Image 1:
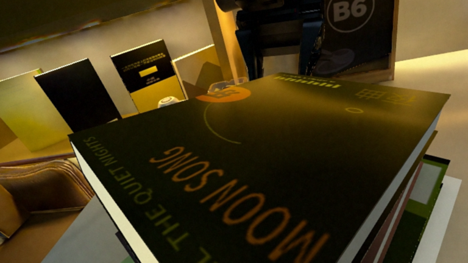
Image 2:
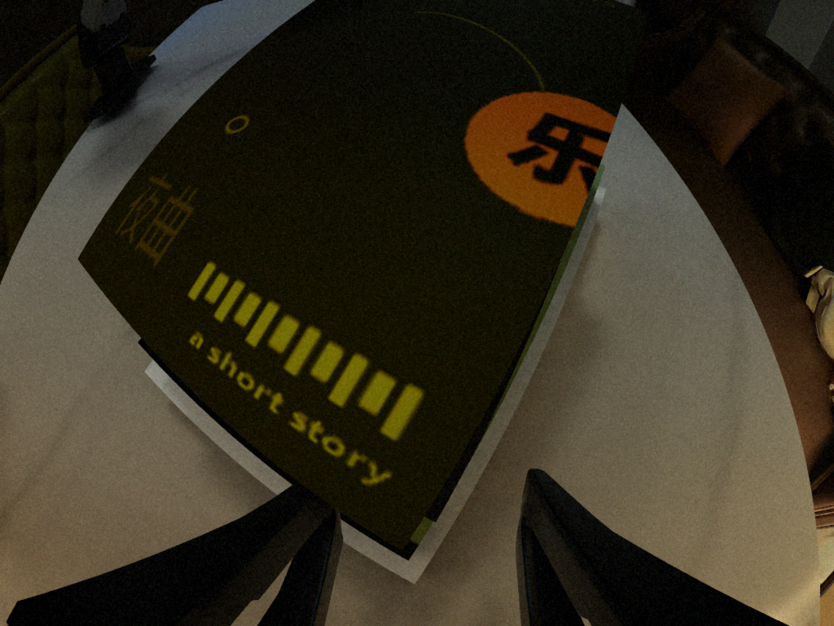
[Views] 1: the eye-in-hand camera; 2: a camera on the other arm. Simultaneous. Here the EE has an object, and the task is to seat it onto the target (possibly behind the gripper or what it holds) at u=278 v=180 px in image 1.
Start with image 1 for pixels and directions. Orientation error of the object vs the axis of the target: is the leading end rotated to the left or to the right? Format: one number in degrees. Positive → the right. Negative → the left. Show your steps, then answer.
Leading end at [275, 152]
30 mm back along its center line: [276, 114]
If it were straight, that would be at [268, 117]
The difference has a component of 8.3 px to the right
At about 1.53 px/mm, that's 8.3 / 1.53 = 5.4 mm
Its tail end leans asin(5.4 / 30) = 10° that way, so its leading end points to the left
So: -10

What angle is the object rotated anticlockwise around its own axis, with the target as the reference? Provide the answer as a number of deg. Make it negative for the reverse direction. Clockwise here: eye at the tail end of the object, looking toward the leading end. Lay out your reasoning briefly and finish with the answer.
Across its leading end, its midline runs from [210, 125] to [396, 203]
Matched to the target, that would run from [208, 126] to [397, 200]
So it's rolled about 2° clockwise
So: -2

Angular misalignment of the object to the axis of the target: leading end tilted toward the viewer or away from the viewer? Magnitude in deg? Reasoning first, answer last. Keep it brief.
Leading end at [275, 152]
30 mm back along its center line: [276, 114]
If it were straight, that would be at [268, 117]
The difference has a component of 2.7 px away from the viewer
At about 0.74 px/mm, that's 2.7 / 0.74 = 3.6 mm
Its tail end leans asin(3.6 / 30) = 7° that way, so its leading end points toward the viewer
So: 7° toward
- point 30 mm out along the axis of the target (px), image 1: [272, 150]
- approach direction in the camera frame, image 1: [0.24, 0.82, 0.52]
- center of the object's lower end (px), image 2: [392, 137]
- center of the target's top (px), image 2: [399, 187]
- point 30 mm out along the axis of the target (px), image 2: [397, 131]
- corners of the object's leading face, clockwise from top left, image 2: [383, 5], [634, 62], [422, 519], [128, 288]
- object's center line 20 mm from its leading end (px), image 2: [381, 98]
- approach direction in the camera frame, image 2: [-0.01, 0.48, 0.88]
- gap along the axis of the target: 27.2 mm
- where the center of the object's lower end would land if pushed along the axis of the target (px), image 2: [394, 187]
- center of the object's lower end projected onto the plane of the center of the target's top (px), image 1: [280, 179]

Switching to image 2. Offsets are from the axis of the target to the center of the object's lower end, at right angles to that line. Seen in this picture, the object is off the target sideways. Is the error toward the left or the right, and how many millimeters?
Toward the left, 2.1 mm

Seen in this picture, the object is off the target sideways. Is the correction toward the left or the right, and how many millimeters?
Toward the right, 2.1 mm
